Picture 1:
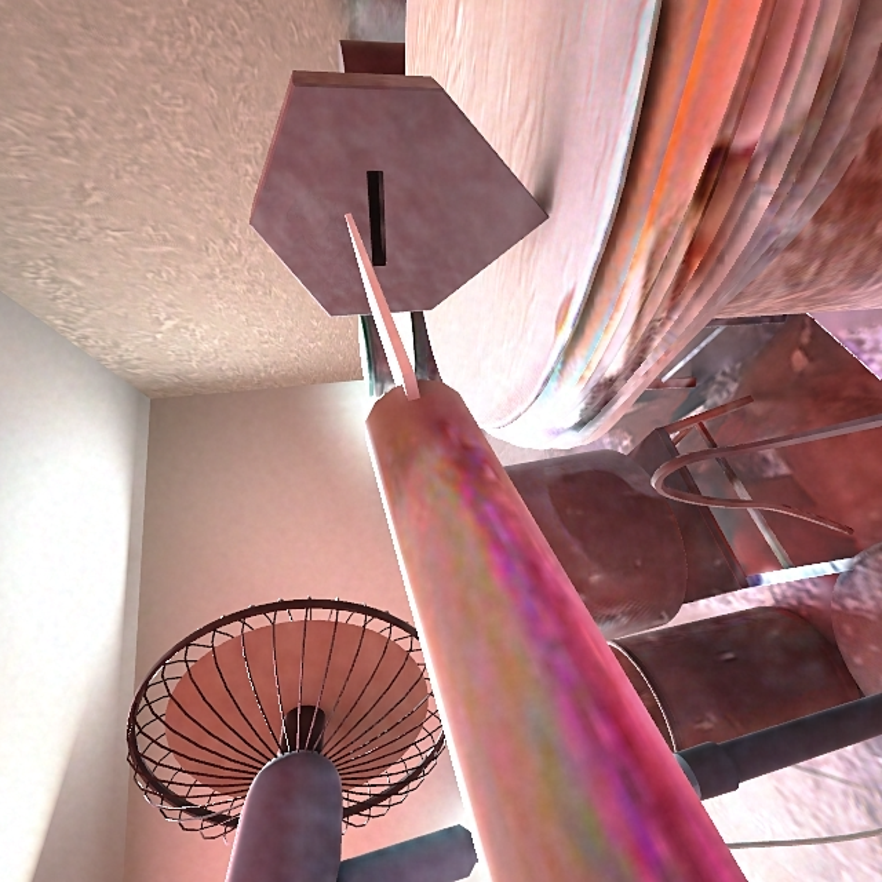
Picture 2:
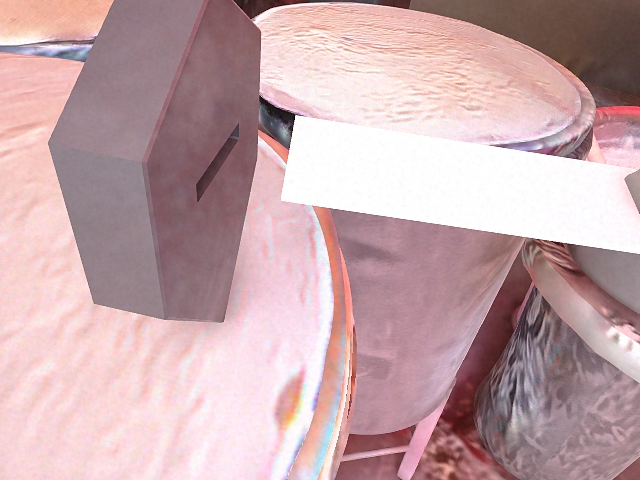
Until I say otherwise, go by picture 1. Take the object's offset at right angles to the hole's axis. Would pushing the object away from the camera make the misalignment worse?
Yes
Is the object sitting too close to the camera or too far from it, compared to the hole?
Too far
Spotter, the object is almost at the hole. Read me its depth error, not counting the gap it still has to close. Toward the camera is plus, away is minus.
-2.9 mm
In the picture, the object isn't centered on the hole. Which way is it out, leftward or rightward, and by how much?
Leftward, 9.2 mm
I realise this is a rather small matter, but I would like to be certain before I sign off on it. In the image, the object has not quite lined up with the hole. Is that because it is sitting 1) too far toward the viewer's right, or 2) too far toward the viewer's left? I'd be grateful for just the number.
2
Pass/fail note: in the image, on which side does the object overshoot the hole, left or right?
Left
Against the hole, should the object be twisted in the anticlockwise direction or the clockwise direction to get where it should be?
clockwise
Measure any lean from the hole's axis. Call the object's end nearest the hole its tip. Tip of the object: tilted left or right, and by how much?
Left by 4°
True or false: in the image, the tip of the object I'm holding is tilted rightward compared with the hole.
False
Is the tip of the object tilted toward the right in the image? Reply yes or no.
no
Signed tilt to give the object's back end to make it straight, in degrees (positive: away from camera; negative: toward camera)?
+7°
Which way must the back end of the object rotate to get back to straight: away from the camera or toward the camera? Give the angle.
Away from the camera, 7°
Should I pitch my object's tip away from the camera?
No.
